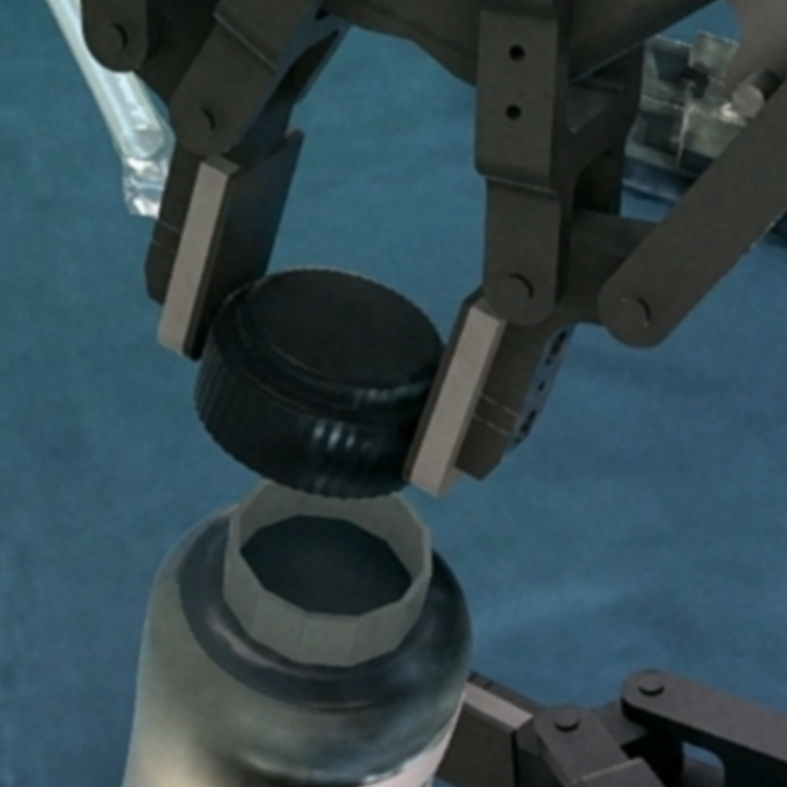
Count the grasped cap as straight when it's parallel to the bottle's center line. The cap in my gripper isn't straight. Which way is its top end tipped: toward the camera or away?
Away from the camera.
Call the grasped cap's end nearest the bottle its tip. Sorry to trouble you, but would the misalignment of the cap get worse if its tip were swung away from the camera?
No
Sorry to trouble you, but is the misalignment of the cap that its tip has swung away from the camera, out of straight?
No
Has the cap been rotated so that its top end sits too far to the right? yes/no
yes
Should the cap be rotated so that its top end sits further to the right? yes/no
no
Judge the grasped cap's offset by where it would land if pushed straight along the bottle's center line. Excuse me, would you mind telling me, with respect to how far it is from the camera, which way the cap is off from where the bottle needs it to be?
Too far from the camera
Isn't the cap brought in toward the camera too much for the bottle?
No
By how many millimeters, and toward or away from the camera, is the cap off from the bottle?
1.2 mm away from the camera.
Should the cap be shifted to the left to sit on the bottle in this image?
No
